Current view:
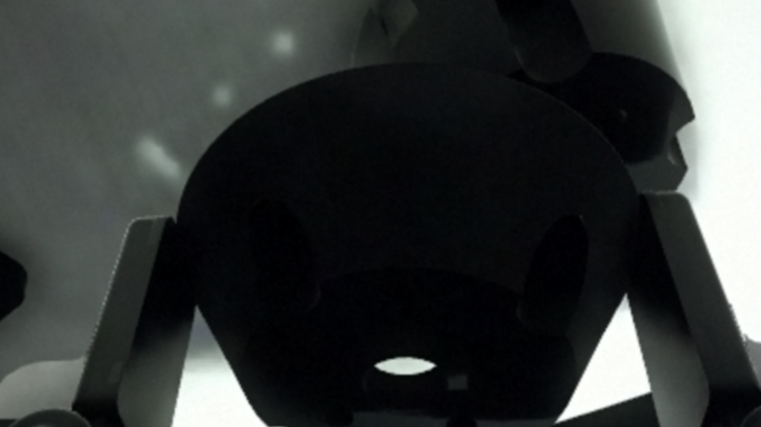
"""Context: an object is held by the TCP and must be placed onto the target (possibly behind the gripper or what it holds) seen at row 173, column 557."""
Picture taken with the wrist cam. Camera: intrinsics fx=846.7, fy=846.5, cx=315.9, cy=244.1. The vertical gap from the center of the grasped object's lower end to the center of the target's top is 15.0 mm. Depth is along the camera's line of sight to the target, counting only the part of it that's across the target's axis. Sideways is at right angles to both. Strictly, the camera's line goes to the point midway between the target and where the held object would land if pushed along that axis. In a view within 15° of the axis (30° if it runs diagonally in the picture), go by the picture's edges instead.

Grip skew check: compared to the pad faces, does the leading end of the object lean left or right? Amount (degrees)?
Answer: 0°

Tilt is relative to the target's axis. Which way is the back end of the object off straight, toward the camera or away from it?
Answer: Toward the camera, by 4°.

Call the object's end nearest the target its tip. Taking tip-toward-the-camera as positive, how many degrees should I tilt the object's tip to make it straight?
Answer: 4 degrees

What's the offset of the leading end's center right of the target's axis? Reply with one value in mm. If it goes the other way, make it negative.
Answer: -28.7

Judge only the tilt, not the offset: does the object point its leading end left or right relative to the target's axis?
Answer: Right

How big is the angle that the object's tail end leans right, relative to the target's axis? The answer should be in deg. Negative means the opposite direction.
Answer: -9

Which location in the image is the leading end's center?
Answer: (403, 262)

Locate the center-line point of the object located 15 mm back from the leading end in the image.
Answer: (404, 333)

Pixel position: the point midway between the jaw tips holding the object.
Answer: (402, 218)

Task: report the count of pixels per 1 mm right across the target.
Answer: 6.0

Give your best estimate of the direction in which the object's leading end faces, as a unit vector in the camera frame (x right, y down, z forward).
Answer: [0.06, -0.69, 0.72]

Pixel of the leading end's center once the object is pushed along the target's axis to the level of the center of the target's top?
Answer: (388, 201)
